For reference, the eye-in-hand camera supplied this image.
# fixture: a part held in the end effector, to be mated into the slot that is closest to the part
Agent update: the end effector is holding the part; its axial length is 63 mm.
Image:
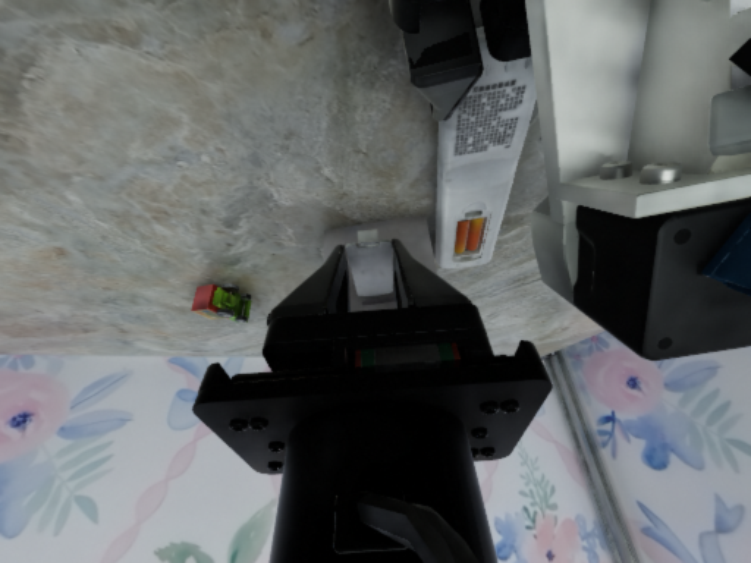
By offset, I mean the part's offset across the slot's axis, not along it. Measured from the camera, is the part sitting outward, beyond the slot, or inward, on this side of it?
Outward

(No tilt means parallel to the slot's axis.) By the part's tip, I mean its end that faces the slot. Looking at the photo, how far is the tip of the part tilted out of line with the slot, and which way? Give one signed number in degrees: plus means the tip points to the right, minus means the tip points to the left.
-5°

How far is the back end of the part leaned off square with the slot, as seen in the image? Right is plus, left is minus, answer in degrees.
5°
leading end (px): (375, 294)
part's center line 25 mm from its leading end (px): (372, 276)
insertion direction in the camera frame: [0.16, 0.47, 0.87]
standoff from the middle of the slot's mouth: 2 mm
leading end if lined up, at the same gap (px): (379, 299)
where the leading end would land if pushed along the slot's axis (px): (375, 295)
